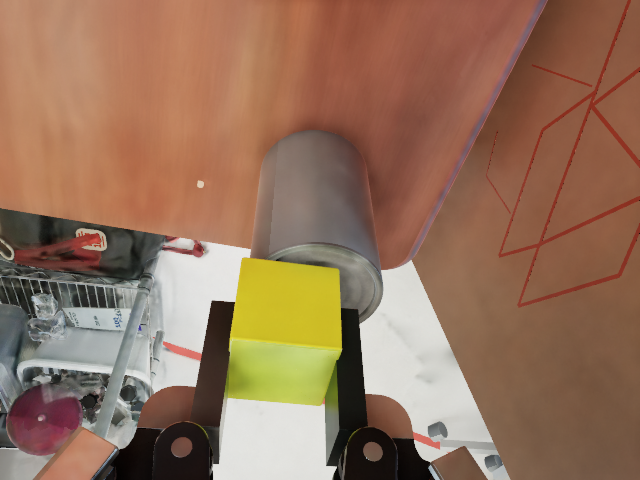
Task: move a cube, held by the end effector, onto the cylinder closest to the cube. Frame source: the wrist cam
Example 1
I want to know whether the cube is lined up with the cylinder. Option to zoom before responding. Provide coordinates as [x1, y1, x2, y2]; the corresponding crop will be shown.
[70, 100, 450, 480]
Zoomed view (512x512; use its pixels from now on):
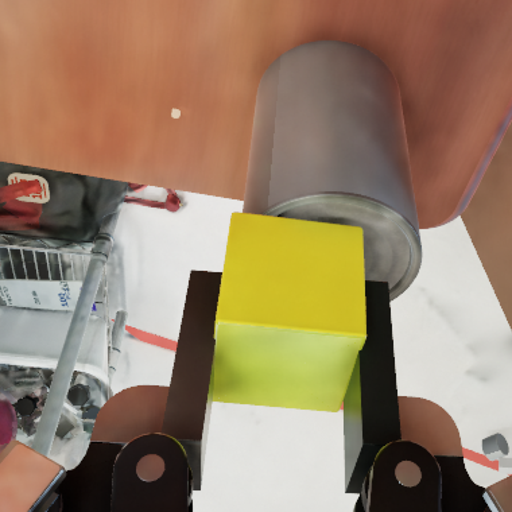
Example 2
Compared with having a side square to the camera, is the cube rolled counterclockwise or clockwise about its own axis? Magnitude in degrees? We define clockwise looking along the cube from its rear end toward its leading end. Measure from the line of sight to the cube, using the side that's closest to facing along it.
Clockwise, 5 deg
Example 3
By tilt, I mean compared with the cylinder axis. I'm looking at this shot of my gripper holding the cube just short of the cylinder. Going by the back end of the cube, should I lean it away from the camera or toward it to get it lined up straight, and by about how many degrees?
Toward the camera, 2°
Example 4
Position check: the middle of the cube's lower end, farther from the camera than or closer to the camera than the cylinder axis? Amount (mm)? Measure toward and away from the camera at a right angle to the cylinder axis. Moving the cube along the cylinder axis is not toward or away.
Closer, 0.7 mm
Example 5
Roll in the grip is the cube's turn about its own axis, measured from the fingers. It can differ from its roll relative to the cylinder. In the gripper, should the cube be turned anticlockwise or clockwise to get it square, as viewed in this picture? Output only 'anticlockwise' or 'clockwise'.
anticlockwise
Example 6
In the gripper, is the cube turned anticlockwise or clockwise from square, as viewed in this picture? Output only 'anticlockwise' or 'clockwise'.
clockwise
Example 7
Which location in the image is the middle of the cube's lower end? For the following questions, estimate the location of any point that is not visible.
(289, 261)
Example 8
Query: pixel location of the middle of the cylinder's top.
(330, 259)
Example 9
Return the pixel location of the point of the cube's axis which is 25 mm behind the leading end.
(283, 355)
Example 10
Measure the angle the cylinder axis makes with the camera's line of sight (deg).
49 deg
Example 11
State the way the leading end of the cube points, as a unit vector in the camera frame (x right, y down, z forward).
[0.00, -0.70, 0.71]
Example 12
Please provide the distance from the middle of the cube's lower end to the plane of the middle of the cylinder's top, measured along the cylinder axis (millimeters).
1.4 mm
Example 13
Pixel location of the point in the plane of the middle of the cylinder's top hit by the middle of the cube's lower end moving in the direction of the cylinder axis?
(289, 256)
